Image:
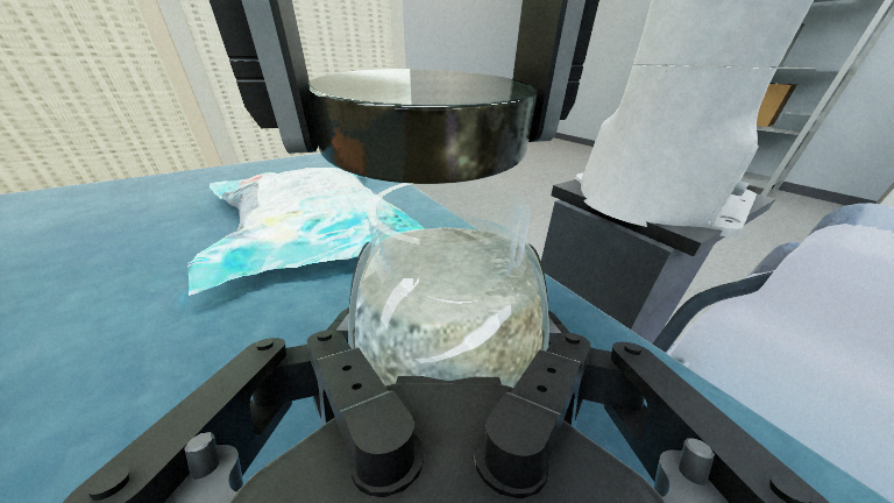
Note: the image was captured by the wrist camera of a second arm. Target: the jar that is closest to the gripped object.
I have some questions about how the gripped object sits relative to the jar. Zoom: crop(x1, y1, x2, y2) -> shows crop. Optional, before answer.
crop(200, 10, 630, 440)
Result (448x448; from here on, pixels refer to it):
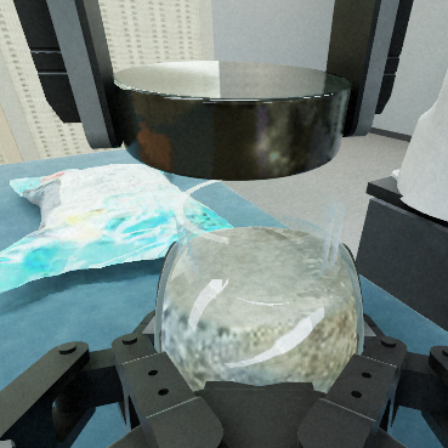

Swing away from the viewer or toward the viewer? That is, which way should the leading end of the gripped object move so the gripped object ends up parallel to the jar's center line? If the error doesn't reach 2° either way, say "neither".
Toward

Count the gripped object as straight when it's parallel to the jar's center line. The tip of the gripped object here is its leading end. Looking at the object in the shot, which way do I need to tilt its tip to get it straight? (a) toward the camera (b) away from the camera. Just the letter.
a

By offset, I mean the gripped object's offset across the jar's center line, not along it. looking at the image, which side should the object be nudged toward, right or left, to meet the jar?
right

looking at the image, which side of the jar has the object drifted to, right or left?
left

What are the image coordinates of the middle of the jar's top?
(259,202)

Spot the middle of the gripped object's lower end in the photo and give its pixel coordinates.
(234,137)

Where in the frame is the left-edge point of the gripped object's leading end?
(129,135)

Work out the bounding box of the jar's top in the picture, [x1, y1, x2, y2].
[174, 174, 343, 247]

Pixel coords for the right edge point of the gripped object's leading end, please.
(336,140)

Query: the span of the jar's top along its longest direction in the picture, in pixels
169

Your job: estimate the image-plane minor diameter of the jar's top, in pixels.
72

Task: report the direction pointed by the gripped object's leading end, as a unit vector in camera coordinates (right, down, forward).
[-0.03, 0.79, 0.61]

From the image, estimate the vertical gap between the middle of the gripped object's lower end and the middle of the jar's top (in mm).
23

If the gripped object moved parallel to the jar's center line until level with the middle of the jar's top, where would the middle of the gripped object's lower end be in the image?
(236,204)

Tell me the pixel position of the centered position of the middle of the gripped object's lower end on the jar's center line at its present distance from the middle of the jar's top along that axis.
(260,136)

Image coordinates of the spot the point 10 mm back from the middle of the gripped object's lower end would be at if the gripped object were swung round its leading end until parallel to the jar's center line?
(233,102)
